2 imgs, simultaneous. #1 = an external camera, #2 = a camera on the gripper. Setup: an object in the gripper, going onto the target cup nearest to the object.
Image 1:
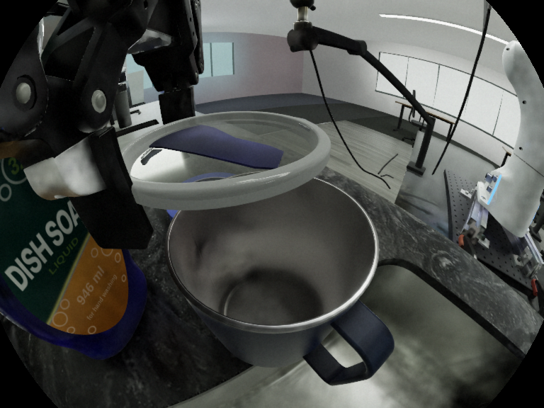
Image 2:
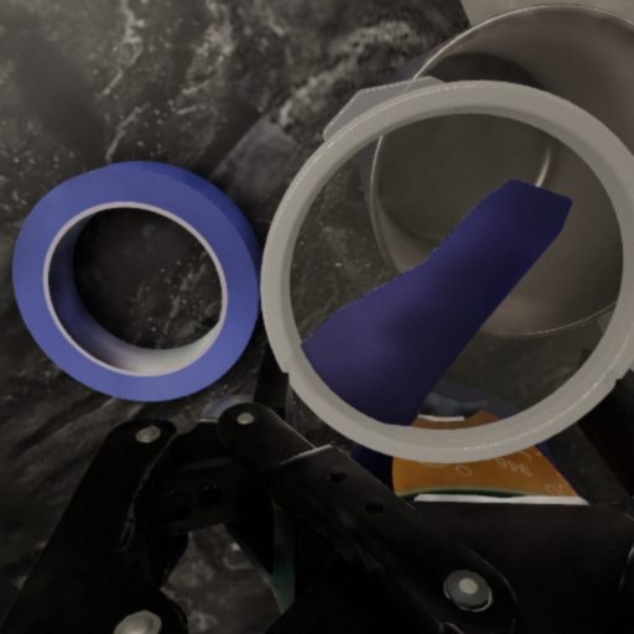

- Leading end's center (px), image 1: x=217, y=145
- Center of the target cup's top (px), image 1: x=272, y=221
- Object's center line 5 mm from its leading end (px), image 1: x=216, y=135
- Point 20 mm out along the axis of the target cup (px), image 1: x=272, y=177
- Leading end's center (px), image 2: x=445, y=293
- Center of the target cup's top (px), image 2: x=534, y=189
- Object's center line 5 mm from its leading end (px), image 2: x=449, y=299
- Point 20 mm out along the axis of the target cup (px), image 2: x=562, y=202
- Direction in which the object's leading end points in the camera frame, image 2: [0.03, -0.36, 0.93]
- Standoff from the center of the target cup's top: 23.4 mm
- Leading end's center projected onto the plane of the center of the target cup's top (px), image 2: x=430, y=266
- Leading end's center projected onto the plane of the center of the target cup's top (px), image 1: x=223, y=189
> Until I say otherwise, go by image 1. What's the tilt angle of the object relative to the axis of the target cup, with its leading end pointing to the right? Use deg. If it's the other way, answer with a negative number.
-0.5
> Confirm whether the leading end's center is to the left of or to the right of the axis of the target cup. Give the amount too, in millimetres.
Left, 20.7 mm
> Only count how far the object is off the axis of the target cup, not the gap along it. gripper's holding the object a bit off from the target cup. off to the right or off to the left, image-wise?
to the left
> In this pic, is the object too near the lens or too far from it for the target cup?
Too far
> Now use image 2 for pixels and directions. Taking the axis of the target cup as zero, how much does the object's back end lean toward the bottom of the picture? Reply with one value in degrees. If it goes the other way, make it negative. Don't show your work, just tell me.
-0.5
